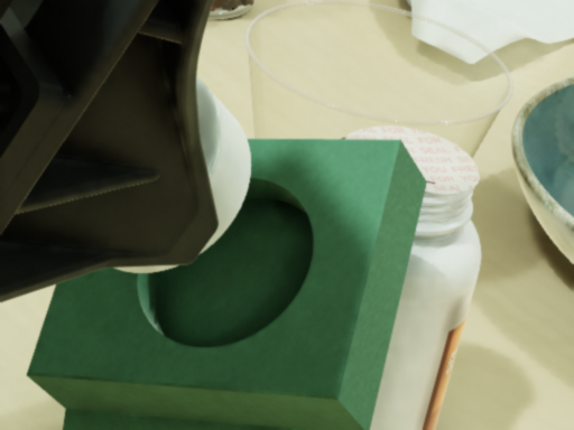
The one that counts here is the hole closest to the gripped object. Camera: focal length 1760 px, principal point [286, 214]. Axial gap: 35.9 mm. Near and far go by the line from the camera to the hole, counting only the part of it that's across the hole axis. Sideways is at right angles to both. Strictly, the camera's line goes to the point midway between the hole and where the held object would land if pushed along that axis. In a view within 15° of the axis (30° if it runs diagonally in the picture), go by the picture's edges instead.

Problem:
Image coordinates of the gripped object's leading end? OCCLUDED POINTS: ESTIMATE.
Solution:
[161, 183]
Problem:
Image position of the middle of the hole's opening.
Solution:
[223, 260]
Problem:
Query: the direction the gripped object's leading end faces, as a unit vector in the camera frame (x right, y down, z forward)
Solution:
[0.37, 0.42, 0.83]
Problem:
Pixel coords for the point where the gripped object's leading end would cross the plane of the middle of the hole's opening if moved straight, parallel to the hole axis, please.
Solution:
[225, 257]
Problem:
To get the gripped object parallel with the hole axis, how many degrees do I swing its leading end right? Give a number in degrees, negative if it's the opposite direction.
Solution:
-2
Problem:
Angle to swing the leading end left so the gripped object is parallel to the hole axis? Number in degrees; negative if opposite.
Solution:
2
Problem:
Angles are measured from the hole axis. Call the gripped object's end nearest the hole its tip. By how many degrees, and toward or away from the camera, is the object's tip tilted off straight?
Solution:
4 degrees, away from the camera.
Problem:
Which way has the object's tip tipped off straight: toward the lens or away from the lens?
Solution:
Away from the lens, by 4°.
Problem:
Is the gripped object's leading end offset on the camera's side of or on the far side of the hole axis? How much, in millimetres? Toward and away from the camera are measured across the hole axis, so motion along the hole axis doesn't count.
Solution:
Far side, 0.3 mm
